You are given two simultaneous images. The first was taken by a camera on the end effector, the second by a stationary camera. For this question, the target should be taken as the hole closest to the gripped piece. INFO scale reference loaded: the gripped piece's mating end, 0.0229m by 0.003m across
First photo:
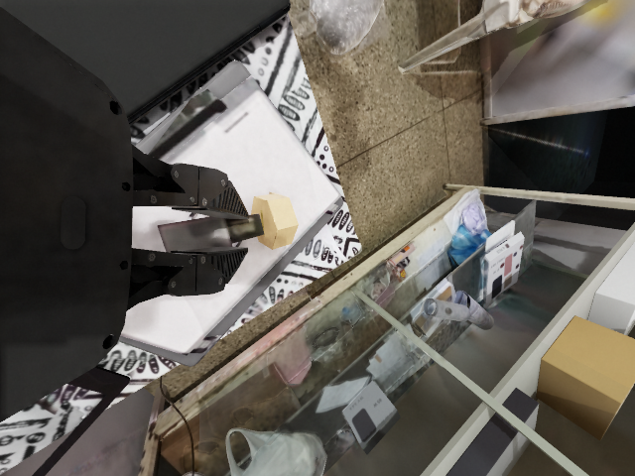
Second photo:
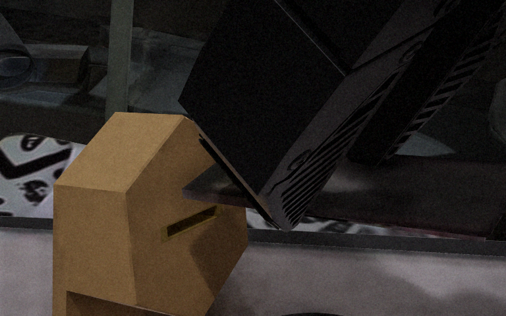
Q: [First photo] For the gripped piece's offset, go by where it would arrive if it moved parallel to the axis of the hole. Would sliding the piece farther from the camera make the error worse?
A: No
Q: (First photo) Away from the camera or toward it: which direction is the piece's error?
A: Toward the camera.
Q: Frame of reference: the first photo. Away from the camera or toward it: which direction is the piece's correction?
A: Away from the camera.
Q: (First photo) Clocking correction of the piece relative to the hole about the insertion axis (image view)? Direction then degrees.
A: CW 11 deg
